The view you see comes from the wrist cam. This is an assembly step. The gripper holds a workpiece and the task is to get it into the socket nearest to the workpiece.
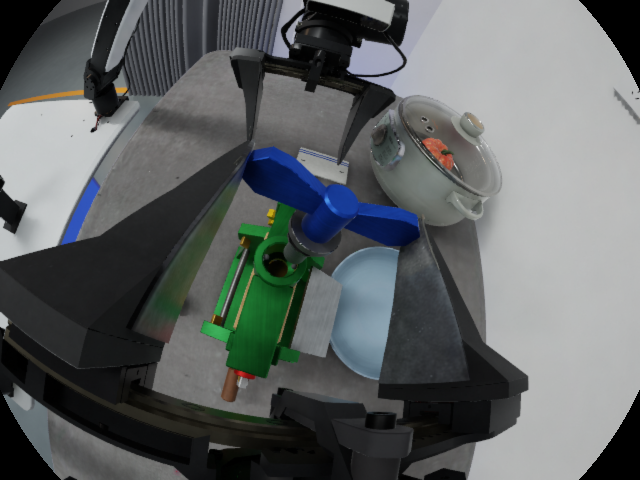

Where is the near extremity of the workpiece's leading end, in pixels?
[289, 264]
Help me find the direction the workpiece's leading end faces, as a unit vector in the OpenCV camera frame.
[-0.43, 0.43, 0.79]
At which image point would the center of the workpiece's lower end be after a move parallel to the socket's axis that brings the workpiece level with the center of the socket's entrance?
[291, 259]
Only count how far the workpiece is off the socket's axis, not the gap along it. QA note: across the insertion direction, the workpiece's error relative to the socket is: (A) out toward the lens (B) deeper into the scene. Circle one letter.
B
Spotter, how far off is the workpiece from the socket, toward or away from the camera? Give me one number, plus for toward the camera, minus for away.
-3 mm
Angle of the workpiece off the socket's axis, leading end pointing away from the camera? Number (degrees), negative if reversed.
-8
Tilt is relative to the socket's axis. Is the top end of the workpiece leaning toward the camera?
No
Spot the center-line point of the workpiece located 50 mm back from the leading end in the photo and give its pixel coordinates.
[340, 202]
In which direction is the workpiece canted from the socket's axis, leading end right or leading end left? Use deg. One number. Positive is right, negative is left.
-8
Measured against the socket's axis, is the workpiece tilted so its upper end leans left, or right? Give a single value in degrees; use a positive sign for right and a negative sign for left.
8
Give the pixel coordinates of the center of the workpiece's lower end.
[293, 254]
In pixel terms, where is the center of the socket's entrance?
[280, 259]
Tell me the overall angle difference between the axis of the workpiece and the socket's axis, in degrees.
11°
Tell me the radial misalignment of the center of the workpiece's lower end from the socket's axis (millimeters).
6 mm
